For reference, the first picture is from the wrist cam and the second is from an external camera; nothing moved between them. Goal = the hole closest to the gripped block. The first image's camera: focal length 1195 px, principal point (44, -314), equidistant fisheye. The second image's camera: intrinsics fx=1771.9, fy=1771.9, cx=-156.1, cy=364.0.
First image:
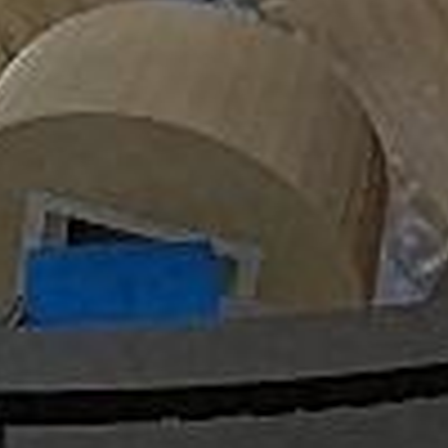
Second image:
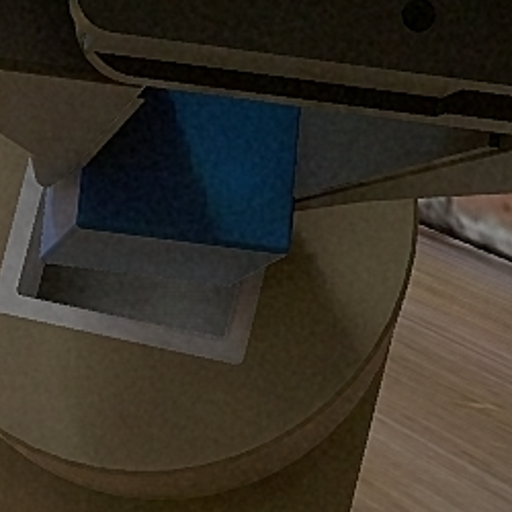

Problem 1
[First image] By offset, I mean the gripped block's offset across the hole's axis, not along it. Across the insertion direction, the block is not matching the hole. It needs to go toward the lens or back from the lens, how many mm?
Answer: Back from the lens, 3 mm.
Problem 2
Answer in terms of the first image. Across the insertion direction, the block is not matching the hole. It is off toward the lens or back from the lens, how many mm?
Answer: Toward the lens, 3 mm.
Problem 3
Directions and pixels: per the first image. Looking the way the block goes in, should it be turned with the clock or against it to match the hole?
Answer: With it
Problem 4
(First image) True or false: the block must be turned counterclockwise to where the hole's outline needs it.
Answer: False
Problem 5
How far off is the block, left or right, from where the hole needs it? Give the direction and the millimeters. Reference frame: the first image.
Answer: 1 mm left
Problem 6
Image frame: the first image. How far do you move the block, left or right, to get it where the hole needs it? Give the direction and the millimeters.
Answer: 1 mm right
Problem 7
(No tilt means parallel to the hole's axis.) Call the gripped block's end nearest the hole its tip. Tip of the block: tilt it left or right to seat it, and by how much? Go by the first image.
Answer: Right by 18°
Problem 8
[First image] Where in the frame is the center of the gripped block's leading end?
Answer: (119, 308)
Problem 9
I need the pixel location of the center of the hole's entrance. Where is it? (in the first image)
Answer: (128, 305)
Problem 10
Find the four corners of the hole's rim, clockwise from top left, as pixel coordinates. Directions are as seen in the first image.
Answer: (45, 209), (240, 258), (206, 392), (28, 344)
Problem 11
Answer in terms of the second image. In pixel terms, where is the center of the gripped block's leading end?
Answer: (144, 180)
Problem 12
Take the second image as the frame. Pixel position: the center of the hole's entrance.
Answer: (144, 215)
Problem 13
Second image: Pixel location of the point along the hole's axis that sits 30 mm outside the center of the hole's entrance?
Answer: (124, 150)
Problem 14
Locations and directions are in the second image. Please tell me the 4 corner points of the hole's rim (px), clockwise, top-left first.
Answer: (66, 95), (275, 133), (225, 340), (15, 294)
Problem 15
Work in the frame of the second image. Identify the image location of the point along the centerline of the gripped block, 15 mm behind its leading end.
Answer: (172, 154)
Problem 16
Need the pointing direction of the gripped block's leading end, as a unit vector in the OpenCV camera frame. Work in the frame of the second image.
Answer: [-0.07, 0.11, 0.99]
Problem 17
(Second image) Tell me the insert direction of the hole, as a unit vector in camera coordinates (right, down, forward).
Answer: [0.24, 0.17, 0.96]
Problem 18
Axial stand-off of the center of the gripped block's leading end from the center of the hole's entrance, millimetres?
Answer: 5 mm
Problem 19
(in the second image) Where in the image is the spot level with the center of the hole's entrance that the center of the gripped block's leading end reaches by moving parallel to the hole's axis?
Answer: (146, 189)
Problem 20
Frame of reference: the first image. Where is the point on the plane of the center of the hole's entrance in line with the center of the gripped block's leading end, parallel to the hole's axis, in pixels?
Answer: (128, 288)
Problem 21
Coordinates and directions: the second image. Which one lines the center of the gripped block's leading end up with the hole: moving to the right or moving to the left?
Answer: left
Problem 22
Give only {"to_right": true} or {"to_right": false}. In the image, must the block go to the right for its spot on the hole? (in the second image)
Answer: {"to_right": false}
